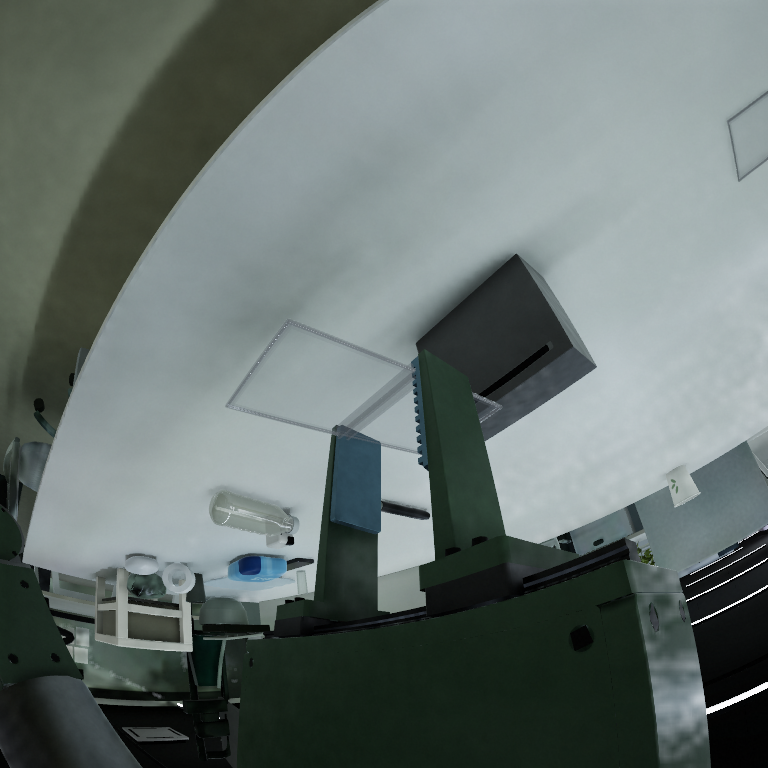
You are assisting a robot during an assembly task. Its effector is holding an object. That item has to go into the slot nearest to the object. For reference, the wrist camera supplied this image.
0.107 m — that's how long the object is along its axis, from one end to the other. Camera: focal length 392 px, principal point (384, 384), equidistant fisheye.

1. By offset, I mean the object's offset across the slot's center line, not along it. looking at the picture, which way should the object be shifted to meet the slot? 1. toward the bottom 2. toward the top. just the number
2

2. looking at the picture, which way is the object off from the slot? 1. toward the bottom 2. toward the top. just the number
1

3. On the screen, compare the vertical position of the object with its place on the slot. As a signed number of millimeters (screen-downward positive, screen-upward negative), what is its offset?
+32.1 mm

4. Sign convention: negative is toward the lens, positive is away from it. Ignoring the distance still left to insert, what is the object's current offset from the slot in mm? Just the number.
8.2

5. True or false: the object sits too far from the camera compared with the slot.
True

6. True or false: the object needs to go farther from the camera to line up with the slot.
False
